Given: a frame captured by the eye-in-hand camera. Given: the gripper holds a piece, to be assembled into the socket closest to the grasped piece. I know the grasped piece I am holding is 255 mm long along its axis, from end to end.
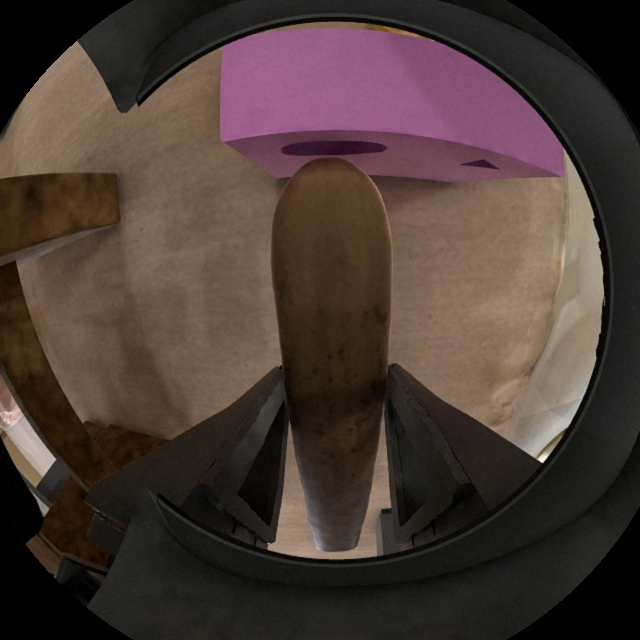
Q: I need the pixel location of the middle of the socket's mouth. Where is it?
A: [333, 148]
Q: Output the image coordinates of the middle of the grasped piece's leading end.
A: [327, 157]
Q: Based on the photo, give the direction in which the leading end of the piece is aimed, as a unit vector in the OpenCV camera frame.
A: [-0.04, -0.93, -0.36]
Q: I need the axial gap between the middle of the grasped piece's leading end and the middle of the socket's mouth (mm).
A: 3.4 mm
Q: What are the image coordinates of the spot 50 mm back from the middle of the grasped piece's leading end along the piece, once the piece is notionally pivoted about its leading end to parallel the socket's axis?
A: [332, 310]
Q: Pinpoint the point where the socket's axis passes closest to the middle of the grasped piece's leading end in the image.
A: [334, 158]
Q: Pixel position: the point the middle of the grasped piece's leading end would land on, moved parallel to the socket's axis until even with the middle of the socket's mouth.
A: [327, 147]
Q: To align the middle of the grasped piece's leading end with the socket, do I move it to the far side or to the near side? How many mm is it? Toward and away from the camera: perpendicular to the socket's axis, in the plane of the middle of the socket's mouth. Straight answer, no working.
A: far side, 1.9 mm
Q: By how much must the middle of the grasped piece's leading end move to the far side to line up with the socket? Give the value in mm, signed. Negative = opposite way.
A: 1.9
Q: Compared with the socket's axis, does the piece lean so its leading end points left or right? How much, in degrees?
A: 0°
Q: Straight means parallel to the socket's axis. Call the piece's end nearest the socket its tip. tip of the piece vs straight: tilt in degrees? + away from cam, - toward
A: +3°
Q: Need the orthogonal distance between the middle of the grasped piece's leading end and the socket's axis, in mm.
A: 2.7 mm
